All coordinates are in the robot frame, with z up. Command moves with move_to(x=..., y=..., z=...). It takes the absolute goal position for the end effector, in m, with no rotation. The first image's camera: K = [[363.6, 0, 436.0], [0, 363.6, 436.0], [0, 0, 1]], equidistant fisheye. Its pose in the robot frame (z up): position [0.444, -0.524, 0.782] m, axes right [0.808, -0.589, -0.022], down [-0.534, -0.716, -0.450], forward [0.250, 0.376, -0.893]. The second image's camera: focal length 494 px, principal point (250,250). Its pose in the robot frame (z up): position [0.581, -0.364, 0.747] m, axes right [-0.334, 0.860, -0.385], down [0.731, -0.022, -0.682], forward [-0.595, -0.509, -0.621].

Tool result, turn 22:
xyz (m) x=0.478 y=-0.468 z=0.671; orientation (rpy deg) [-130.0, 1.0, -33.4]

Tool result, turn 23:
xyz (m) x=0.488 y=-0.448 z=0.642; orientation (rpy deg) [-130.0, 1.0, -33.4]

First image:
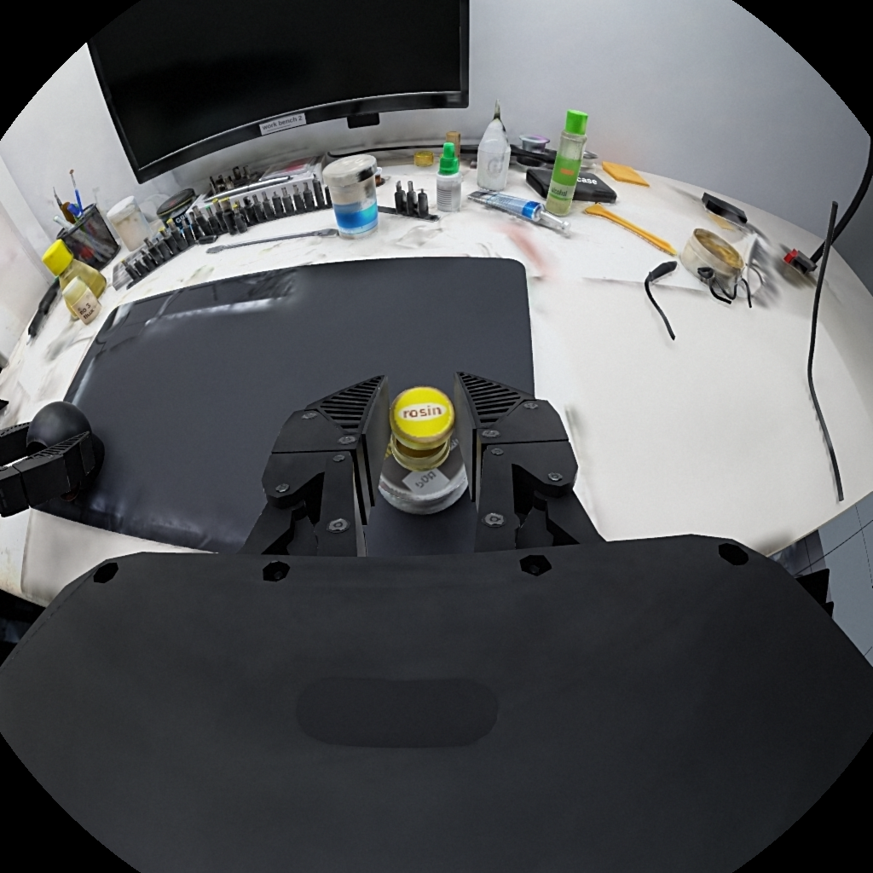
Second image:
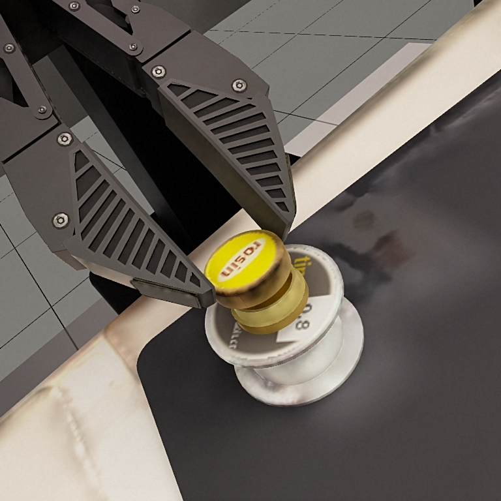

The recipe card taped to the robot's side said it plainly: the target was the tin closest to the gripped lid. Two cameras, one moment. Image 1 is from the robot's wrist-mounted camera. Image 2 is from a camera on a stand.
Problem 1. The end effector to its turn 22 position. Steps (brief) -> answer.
Now at x=0.488 y=-0.448 z=0.642
Move by x=-0.010 y=-0.020 z=0.029
x: 0.488 - 0.010 = 0.478
y: -0.448 - 0.020 = -0.468
z: 0.642 + 0.029 = 0.671
=> move_to(x=0.478, y=-0.468, z=0.671)
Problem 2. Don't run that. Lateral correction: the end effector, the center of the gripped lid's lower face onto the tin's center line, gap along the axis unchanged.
move_to(x=0.485, y=-0.449, z=0.642)
